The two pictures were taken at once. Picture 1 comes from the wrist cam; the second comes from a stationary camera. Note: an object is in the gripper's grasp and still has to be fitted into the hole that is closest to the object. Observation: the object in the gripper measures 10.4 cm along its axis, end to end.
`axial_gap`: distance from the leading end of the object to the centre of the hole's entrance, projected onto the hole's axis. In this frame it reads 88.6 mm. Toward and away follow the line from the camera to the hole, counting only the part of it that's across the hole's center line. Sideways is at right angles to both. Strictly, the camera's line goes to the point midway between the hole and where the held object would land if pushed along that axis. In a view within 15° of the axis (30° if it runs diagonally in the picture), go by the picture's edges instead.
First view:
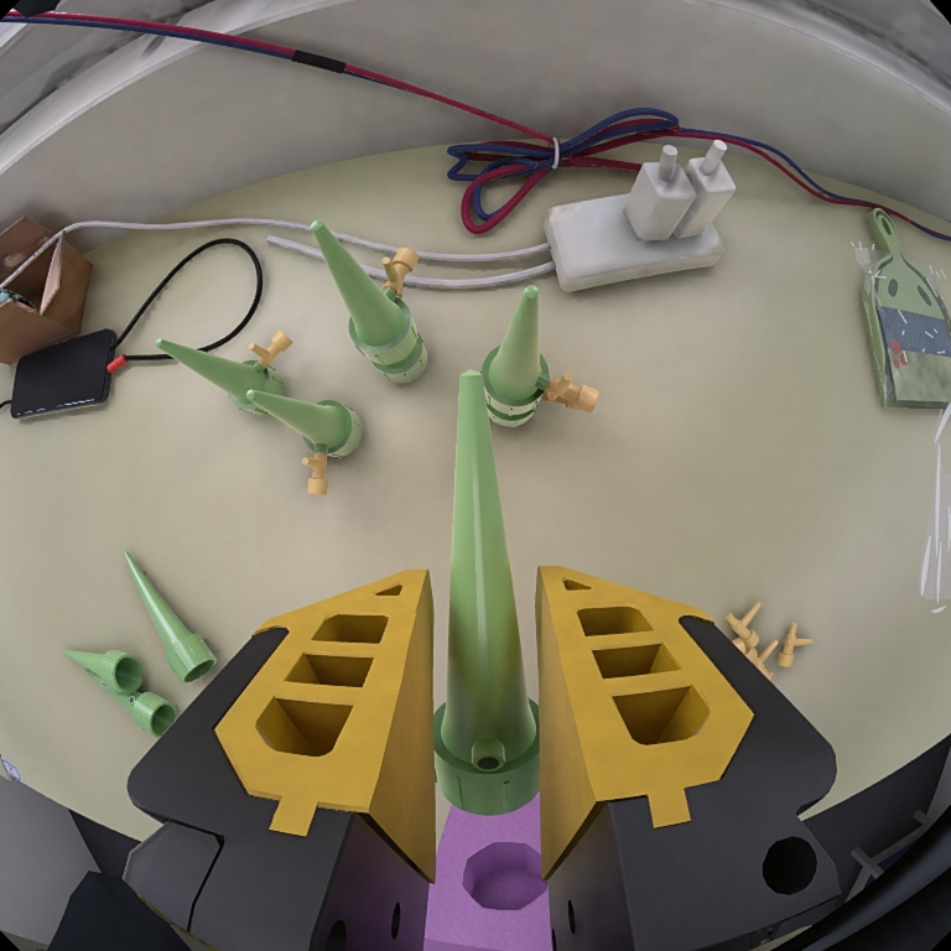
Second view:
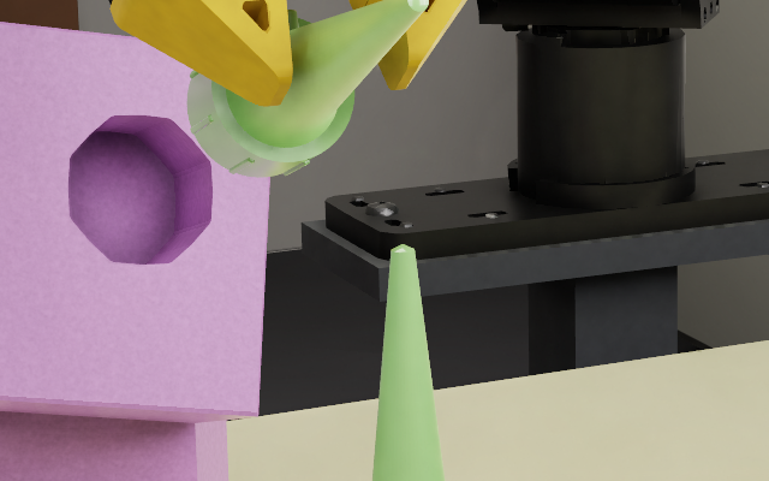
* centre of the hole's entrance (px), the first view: (505,874)
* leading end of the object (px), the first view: (490,772)
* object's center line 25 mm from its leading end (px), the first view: (488,714)
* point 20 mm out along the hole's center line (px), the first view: (503,855)
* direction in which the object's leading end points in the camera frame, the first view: [0.04, 0.95, 0.30]
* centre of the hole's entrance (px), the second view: (141,189)
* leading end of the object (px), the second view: (256,106)
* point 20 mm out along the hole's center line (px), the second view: (166,180)
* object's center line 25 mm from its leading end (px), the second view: (290,84)
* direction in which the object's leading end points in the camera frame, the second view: [-0.31, 0.13, 0.94]
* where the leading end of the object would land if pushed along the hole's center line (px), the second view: (134,157)
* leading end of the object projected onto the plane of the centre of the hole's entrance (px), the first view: (507,889)
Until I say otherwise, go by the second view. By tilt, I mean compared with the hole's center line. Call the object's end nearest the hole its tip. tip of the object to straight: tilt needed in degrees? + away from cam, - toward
-2°
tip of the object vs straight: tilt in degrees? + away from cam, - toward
+2°
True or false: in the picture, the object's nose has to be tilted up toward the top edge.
True
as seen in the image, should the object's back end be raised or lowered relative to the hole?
it should be lowered.
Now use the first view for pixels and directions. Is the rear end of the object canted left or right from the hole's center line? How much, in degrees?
3° right
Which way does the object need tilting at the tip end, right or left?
Right
